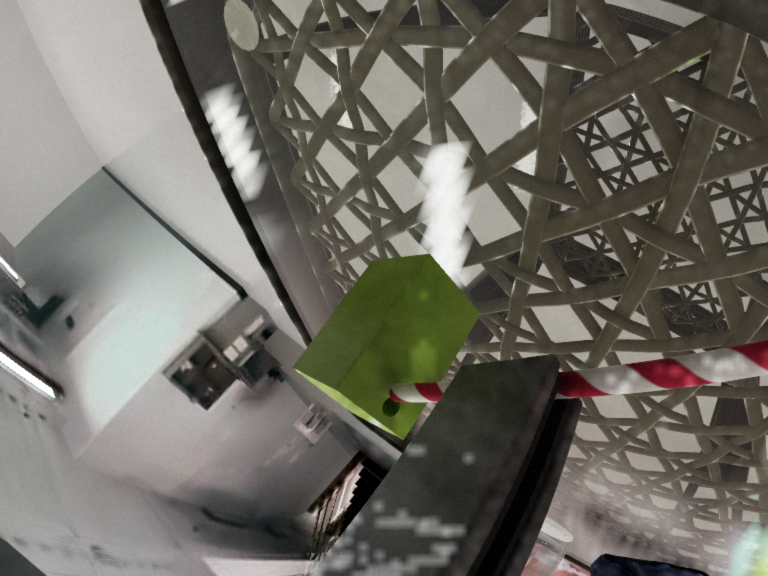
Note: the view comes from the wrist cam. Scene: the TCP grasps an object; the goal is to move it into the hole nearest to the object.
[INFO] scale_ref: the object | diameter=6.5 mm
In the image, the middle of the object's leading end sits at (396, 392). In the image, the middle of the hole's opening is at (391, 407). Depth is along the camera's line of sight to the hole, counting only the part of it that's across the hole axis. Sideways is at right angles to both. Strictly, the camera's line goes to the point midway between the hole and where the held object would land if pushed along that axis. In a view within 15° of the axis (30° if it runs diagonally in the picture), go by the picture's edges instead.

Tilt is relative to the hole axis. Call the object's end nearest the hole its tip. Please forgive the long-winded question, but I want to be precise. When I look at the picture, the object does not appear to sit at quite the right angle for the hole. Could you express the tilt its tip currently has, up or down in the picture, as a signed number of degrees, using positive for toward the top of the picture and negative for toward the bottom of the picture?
-13°
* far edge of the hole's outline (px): (398, 410)
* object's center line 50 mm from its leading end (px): (513, 388)
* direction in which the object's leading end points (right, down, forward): [-0.59, 0.21, 0.78]
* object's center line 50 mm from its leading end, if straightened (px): (505, 430)
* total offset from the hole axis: 5.8 mm
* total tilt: 13°
